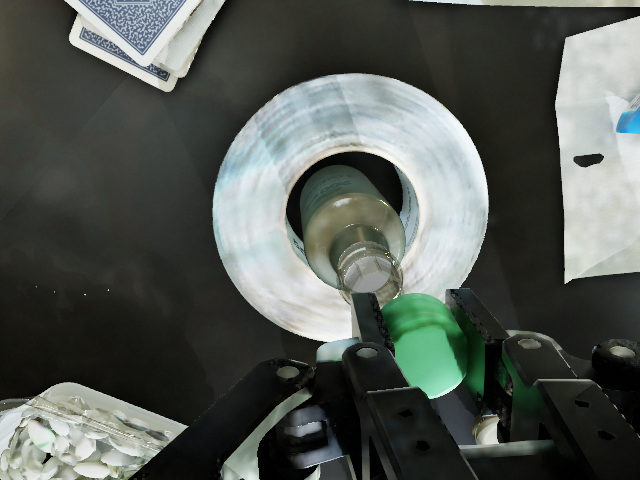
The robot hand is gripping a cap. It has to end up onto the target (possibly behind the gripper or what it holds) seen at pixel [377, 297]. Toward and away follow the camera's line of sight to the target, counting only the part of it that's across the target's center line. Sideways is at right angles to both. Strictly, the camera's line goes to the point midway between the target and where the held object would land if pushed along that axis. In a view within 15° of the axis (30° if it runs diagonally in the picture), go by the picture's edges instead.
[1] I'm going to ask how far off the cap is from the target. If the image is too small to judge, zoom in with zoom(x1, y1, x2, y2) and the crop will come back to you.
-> zoom(300, 210, 470, 380)
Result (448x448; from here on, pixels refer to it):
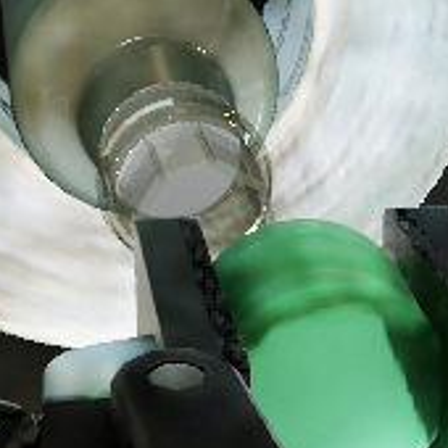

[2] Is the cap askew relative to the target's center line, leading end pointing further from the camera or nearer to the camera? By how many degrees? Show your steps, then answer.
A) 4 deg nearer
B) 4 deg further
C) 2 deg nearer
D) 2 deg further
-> If it were straight, the cap would be seen about 29° from end-on
It's seen about 31° from end-on
Its back end leans 31 - 29 = 2° further from the camera, so its leading end points nearer to the camera
=> C

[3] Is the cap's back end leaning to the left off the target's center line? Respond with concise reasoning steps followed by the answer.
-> Leading end at (297, 315)
10 mm back along its center line: (316, 360)
If it were straight, that would be at (317, 356)
The difference has a component of 3.0 px to the left
At about 9.18 px/mm, that's 3.0 / 9.18 = 0.3 mm
Its back end leans asin(0.3 / 10) = 2° that way, so its leading end points to the right
=> Yes

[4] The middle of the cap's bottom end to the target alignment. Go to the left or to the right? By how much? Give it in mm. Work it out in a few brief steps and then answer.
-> Leading end at (297, 315), target at (204, 230)
Gap along the axis ≈ 26.9 mm
Pushed straight on, it lands at (252, 227)
Its miss has a component of 44.9 px to the right
Scale that way ≈ 7.48 px/mm
Offset = 44.9 / 7.48 = 6.0 mm
=> Left, 6.0 mm

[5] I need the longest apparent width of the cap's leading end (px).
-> 218 px

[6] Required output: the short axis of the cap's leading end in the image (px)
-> 189 px

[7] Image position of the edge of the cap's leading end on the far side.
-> (335, 400)

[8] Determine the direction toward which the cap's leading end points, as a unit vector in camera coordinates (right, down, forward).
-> [-0.05, -0.33, 0.94]
